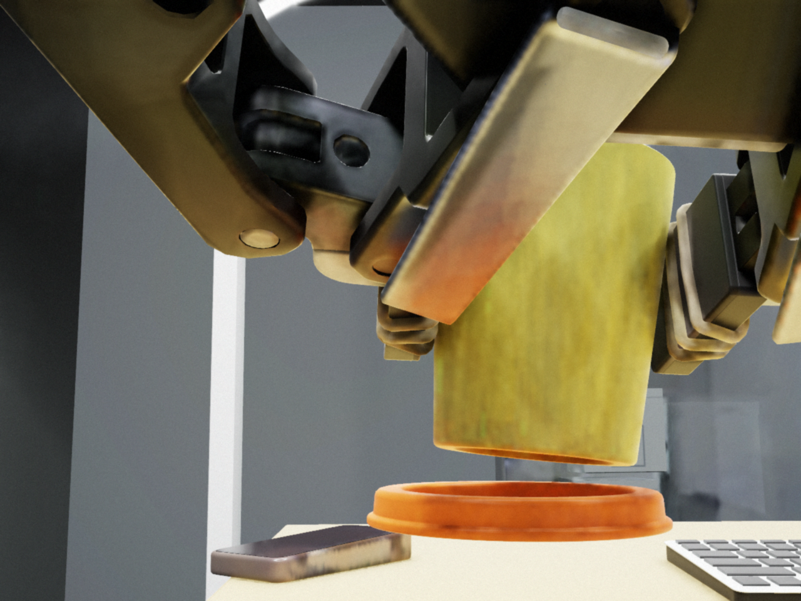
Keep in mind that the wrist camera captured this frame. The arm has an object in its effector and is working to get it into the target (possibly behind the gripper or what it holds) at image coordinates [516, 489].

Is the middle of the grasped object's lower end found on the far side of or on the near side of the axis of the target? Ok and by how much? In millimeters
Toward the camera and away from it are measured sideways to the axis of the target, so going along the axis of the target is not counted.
Can't tell exactly from this view: somewhere between 3 mm to the near side and 9 mm to the far side. I'd look again from closer, or from another side.
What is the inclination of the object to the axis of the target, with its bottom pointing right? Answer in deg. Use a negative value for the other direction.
-5.7
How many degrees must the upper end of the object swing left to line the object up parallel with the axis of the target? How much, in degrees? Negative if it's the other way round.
5.7
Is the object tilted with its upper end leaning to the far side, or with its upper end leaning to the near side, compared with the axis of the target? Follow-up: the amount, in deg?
4.0 deg to the far side
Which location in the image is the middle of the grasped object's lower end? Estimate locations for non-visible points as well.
(532, 456)
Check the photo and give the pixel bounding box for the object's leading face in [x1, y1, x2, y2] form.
[432, 445, 637, 467]
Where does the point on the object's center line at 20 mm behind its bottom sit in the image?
(540, 347)
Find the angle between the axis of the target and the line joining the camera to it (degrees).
86.3
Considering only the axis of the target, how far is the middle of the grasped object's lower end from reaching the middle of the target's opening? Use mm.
6 mm
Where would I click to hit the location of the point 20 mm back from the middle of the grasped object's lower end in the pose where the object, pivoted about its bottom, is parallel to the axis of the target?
(529, 346)
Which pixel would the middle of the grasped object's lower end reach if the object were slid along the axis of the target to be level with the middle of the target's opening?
(533, 488)
